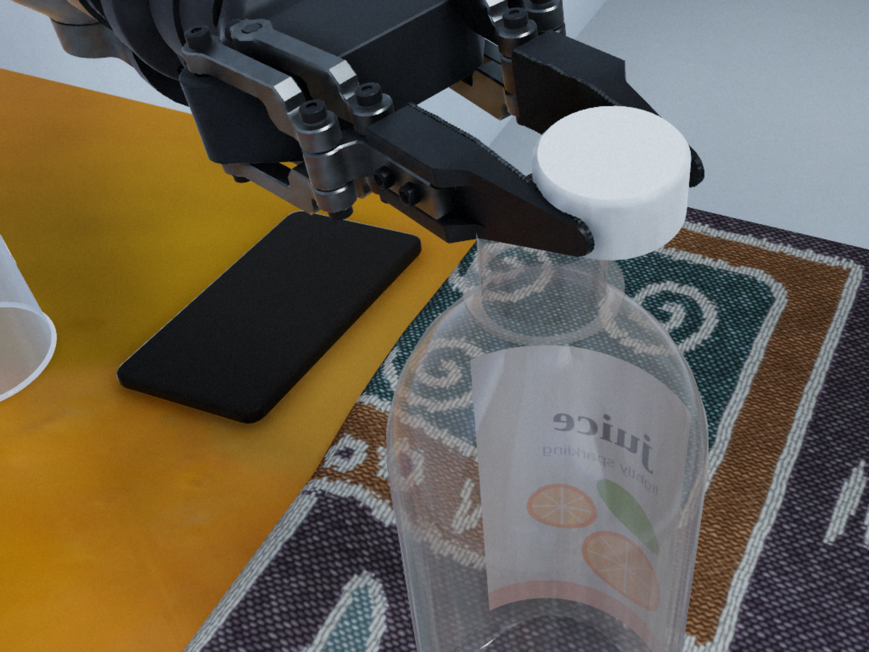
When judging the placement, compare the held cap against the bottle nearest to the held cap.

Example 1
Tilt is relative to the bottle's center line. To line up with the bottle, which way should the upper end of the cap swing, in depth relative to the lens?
Away from the lens
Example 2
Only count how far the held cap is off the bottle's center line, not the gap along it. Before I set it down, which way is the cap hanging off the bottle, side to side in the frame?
Right
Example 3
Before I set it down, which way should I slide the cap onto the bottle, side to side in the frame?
Left
